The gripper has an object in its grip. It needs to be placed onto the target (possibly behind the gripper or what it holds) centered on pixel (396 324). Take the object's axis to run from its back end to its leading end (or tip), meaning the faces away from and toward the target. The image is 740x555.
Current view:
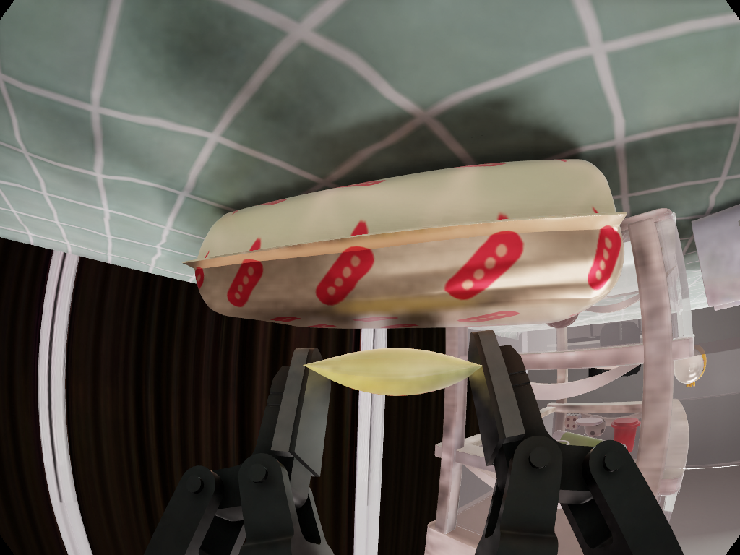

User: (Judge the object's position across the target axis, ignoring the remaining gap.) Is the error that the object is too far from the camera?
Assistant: No
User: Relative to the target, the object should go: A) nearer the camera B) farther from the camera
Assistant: B
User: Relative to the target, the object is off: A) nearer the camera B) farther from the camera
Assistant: A
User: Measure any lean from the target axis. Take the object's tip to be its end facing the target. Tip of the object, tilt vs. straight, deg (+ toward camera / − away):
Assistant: -8°
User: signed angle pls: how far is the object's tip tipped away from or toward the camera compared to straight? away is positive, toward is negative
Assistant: +8°
